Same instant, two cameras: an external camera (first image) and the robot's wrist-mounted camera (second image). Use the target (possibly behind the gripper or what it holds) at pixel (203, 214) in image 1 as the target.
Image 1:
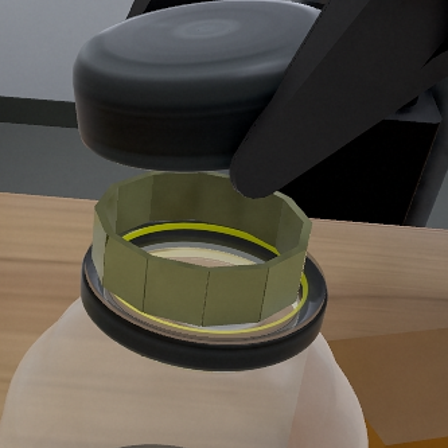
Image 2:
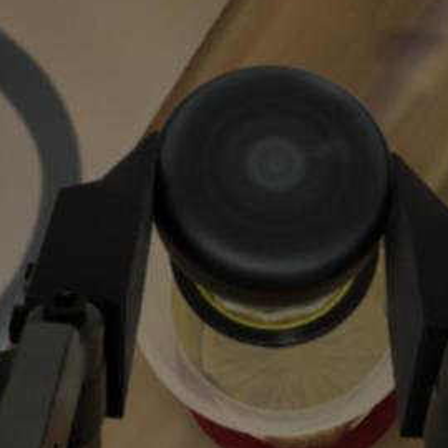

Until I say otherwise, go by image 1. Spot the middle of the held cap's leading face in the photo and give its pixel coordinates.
[212, 116]
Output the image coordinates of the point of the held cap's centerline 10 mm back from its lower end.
[207, 51]
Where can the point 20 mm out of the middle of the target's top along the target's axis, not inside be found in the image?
[217, 97]
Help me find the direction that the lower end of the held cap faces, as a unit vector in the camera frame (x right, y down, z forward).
[0.13, 0.86, 0.48]
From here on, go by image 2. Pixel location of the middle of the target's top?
[273, 220]
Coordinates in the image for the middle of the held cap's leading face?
[270, 196]
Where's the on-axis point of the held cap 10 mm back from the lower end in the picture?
[274, 172]
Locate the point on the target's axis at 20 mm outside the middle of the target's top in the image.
[268, 194]
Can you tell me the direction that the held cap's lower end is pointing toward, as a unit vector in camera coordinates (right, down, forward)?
[-0.11, 0.38, 0.92]
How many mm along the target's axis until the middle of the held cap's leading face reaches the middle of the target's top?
17 mm
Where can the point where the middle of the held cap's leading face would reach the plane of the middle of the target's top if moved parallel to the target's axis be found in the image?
[274, 218]
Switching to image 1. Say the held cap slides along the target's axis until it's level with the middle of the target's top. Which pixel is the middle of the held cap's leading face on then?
[200, 214]
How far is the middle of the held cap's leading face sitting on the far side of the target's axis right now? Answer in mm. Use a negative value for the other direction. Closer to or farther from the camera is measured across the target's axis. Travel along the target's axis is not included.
0
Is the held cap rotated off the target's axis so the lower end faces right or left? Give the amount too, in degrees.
Right, 11°
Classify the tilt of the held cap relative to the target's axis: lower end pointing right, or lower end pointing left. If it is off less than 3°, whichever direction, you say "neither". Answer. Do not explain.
Right
